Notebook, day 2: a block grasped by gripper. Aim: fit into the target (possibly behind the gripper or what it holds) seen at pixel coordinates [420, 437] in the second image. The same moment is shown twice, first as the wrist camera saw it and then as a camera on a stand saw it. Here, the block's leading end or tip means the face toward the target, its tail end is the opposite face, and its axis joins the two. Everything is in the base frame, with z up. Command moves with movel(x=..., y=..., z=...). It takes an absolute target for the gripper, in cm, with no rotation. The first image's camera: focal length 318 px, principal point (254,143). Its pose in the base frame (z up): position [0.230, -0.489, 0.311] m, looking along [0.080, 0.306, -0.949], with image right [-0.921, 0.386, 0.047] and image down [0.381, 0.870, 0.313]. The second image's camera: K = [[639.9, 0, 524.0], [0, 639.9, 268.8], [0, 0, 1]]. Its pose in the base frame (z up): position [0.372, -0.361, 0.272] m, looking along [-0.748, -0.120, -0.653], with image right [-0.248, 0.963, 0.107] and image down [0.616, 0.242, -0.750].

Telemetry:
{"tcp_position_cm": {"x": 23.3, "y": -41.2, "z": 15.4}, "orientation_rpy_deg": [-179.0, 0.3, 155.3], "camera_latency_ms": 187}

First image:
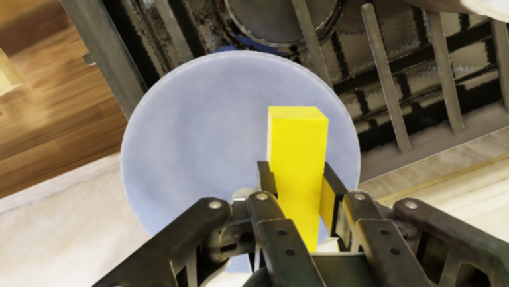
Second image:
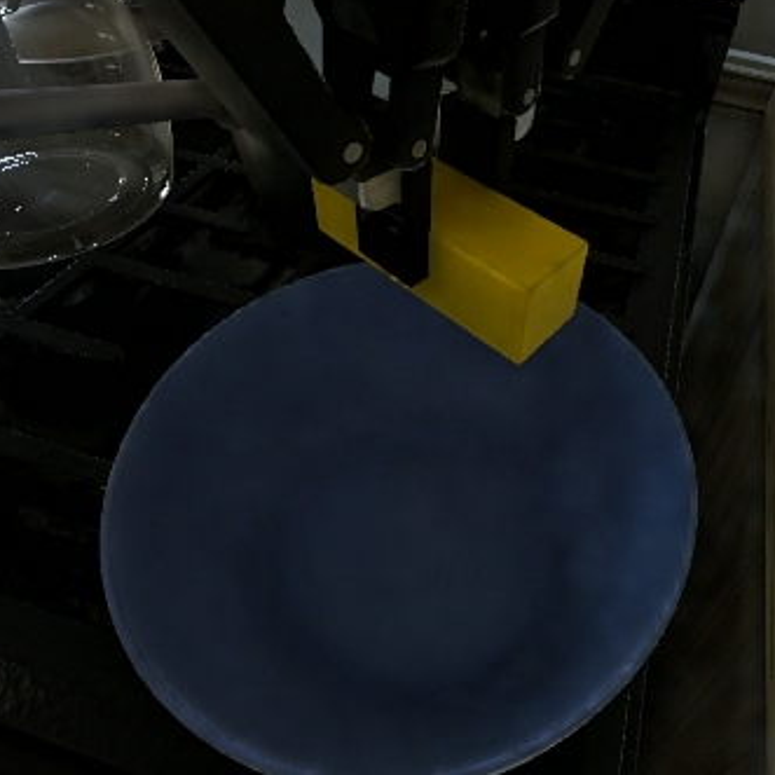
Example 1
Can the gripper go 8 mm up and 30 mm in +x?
movel(x=26.3, y=-41.2, z=16.2)
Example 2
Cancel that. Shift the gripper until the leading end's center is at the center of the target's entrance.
movel(x=26.4, y=-40.6, z=11.3)
